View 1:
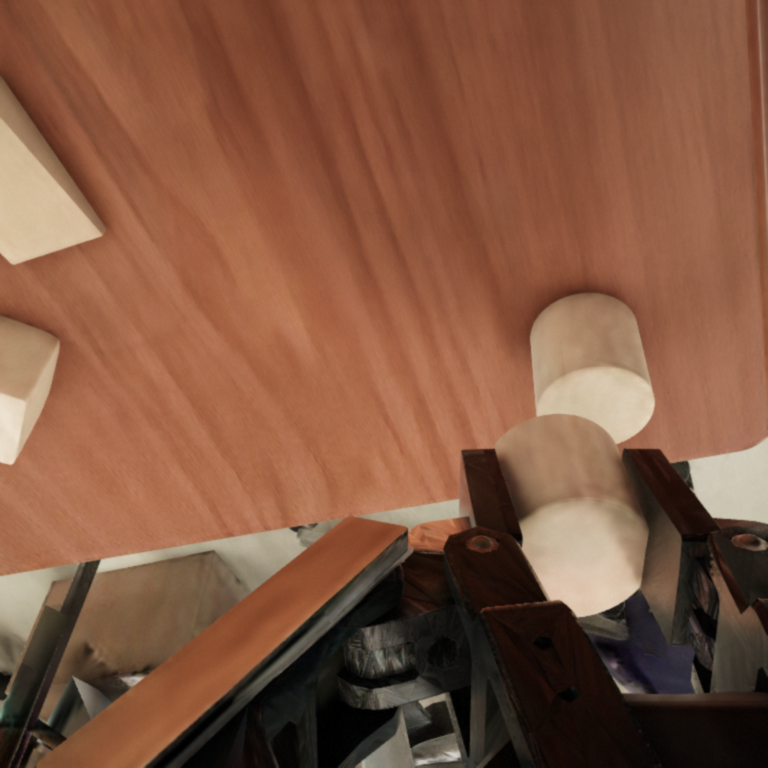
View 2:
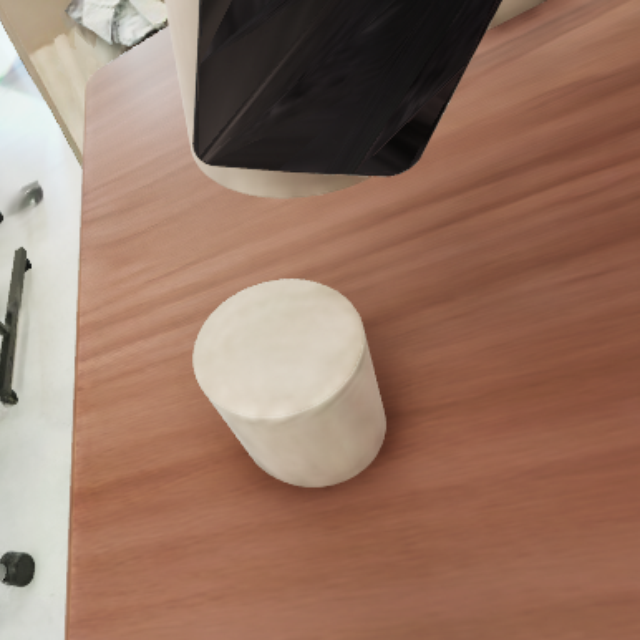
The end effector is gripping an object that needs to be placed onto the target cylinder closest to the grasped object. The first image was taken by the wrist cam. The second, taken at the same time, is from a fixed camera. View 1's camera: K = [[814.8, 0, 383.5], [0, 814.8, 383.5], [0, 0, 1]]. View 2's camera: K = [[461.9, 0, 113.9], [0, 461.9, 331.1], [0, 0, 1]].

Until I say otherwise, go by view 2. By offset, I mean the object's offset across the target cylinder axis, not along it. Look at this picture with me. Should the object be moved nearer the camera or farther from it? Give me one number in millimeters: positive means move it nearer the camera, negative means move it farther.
+11 mm
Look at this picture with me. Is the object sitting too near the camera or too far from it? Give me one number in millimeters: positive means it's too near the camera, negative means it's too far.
-11 mm
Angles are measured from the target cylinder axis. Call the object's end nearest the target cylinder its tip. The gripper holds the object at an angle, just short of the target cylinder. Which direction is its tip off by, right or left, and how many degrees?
Left, 12 degrees
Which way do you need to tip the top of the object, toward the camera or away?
away
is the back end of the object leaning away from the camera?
no
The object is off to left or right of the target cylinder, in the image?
Right
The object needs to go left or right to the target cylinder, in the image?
Left
